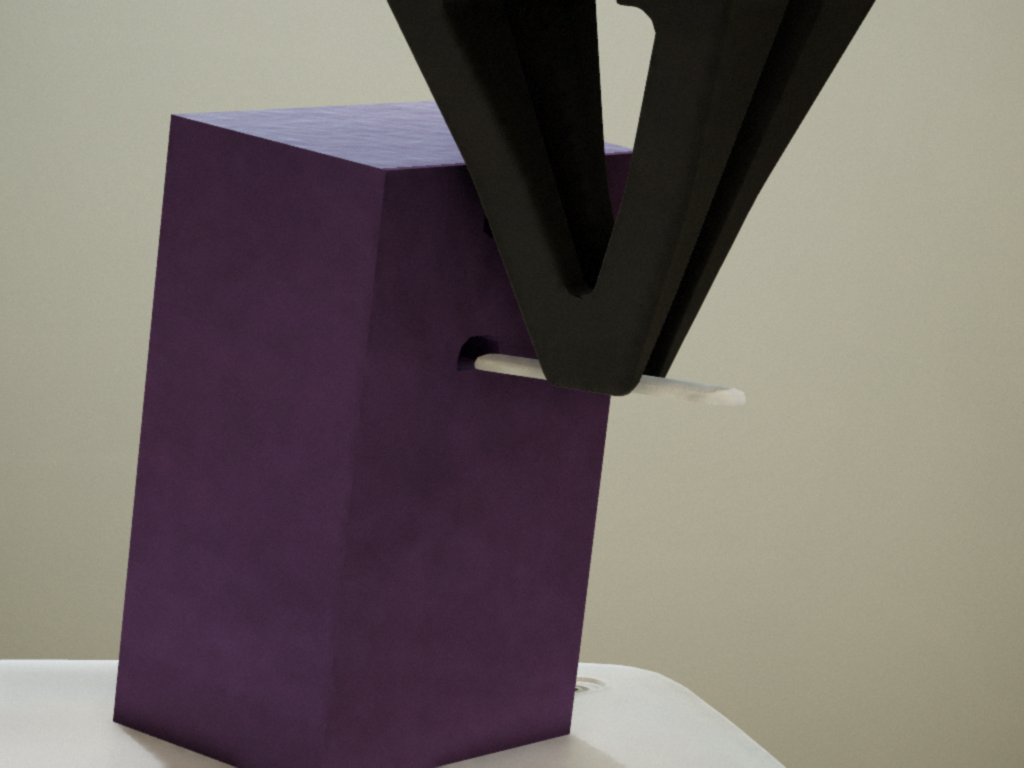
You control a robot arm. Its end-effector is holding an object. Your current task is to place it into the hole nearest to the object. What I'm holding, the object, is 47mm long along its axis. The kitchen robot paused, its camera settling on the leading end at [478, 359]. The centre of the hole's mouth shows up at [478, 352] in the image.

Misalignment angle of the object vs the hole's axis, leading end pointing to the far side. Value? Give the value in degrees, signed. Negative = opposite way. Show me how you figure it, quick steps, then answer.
If it were straight, the object would be seen about 51° from end-on
It's seen about 57° from end-on
Its tail end leans 57 - 51 = 6° to the far side, so its leading end points to the near side
=> -6

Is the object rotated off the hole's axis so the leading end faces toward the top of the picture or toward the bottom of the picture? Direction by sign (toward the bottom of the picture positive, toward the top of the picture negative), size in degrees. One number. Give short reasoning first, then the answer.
Leading end at [478, 359]
30 mm back along its center line: [644, 383]
If it were straight, that would be at [628, 403]
The difference has a component of 23.6 px toward the top of the picture
At about 6.74 px/mm, that's 23.6 / 6.74 = 3.5 mm
Its tail end leans asin(3.5 / 30) = 7° that way, so its leading end points toward the bottom of the picture
=> 7

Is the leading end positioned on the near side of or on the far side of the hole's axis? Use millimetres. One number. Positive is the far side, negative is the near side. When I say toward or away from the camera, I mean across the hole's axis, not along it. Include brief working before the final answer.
Leading end at [478, 359], hole at [478, 352]
Gap along the axis ≈ 3.8 mm
Pushed straight in, it lands at [459, 354]
Its miss has a component of 17.8 px to the near side
Scale that way ≈ 4.12 px/mm
Offset = 17.8 / 4.12 = 4.3 mm
=> -4.3
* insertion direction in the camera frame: [-0.75, -0.22, 0.62]
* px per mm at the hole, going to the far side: 4.1
